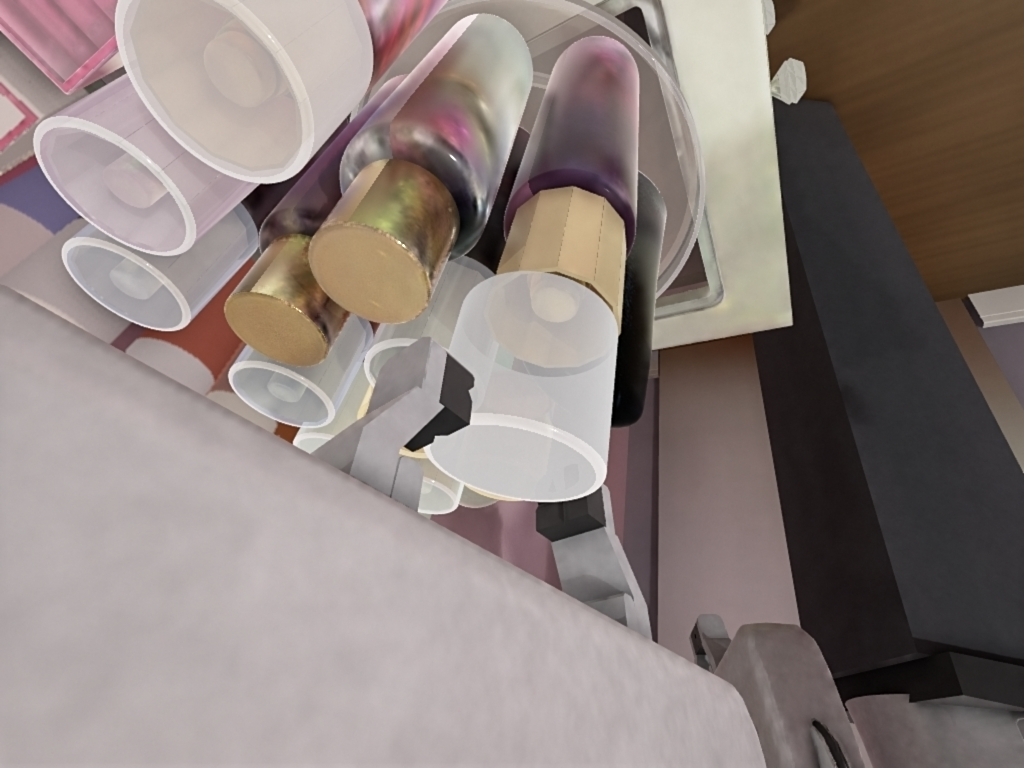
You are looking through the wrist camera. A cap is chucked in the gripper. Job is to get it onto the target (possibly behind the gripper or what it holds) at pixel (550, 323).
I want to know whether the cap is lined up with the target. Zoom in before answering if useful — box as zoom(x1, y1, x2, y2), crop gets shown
zoom(360, 210, 690, 540)
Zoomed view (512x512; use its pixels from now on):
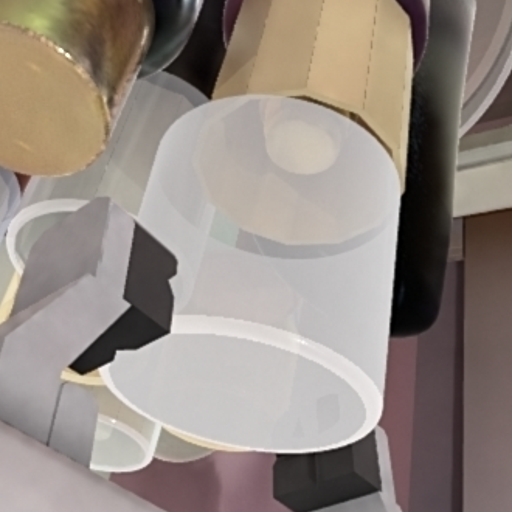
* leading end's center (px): (275, 186)
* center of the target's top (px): (296, 175)
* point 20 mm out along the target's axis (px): (281, 250)
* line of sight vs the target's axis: 45 degrees
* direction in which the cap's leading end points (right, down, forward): [0.18, -0.82, 0.54]
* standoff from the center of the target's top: 3.8 mm
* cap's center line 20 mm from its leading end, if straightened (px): (259, 263)
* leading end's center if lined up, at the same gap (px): (293, 189)
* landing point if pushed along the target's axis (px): (278, 173)

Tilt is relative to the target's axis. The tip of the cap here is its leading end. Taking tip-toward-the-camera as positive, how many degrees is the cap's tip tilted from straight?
5 degrees

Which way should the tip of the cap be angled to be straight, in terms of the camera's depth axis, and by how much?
Away from the camera, 5°

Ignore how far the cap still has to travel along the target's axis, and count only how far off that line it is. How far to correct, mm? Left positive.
-3.6 mm

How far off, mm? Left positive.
3.6 mm
